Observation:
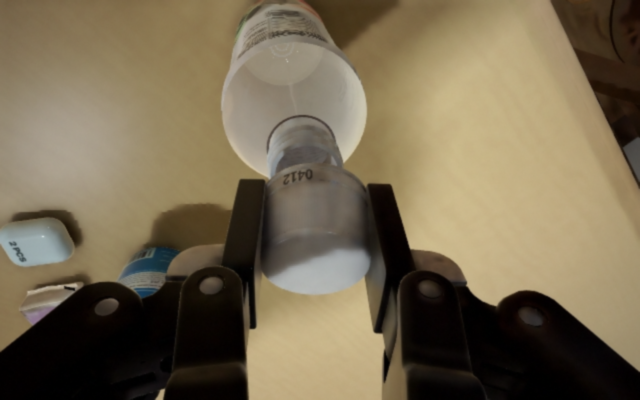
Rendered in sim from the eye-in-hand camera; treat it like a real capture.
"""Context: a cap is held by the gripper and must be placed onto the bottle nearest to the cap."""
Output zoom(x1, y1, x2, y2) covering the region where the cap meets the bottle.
zoom(210, 60, 420, 270)
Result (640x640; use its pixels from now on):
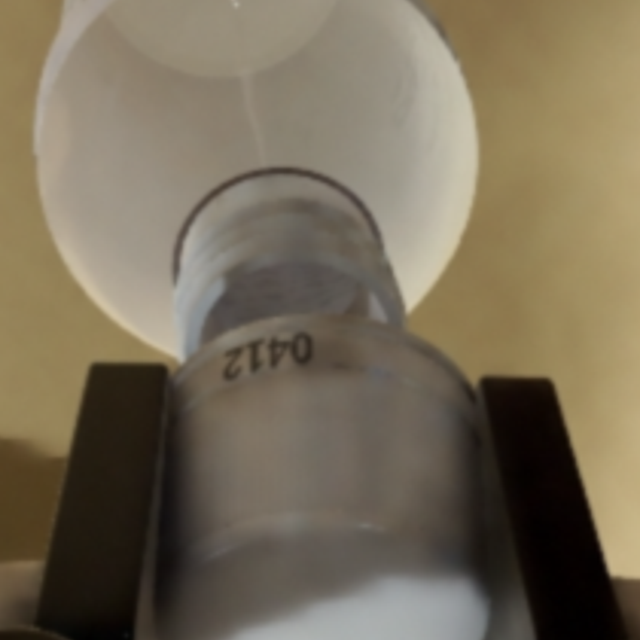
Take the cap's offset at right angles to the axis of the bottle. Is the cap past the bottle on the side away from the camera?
No
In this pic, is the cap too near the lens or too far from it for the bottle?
Too near
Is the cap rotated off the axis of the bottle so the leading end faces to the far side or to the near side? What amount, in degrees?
Near side, 13 deg
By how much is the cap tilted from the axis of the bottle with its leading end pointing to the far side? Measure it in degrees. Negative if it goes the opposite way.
-13
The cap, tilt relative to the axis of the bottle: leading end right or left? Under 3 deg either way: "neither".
Right
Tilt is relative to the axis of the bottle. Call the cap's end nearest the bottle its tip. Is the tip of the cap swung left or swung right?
It's swung right.
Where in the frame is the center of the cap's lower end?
(318, 434)
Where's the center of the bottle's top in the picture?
(295, 349)
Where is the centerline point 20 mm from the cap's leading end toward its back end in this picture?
(320, 599)
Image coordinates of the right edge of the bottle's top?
(405, 327)
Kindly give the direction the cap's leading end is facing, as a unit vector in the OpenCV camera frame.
[-0.02, -0.73, 0.69]
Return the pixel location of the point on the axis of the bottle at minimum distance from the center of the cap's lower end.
(314, 450)
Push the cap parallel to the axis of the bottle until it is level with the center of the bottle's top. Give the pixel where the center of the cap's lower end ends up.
(298, 333)
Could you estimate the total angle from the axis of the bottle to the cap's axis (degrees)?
15 deg
